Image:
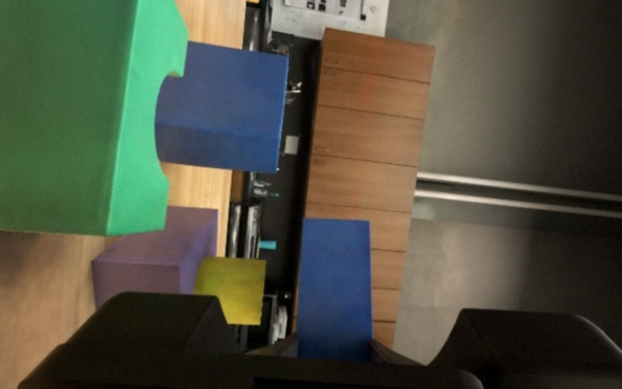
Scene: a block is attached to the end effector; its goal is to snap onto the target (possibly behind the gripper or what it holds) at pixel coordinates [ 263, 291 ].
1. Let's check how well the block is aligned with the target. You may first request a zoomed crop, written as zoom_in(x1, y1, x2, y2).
zoom_in(160, 139, 410, 389)
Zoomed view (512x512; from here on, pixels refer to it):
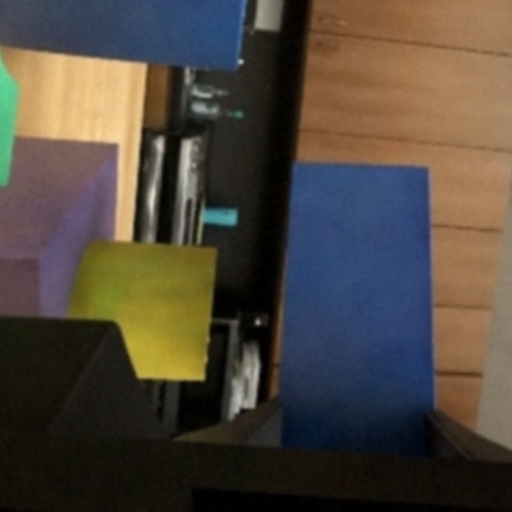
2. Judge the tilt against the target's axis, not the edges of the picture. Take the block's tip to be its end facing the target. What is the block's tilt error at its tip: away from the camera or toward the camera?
The tip is off by 12° away from the camera.
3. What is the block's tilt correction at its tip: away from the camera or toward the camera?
The tip needs 12° toward the camera.
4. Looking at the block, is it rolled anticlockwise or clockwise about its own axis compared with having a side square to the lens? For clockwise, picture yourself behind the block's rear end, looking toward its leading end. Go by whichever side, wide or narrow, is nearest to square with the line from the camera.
clockwise
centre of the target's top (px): (211, 311)
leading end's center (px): (295, 315)
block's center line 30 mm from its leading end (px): (395, 320)
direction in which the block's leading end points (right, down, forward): [-1.00, -0.02, 0.08]
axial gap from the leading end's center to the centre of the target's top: 25.3 mm
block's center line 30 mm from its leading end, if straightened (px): (391, 320)
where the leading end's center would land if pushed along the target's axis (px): (211, 310)
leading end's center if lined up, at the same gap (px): (293, 316)
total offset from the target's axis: 4.5 mm
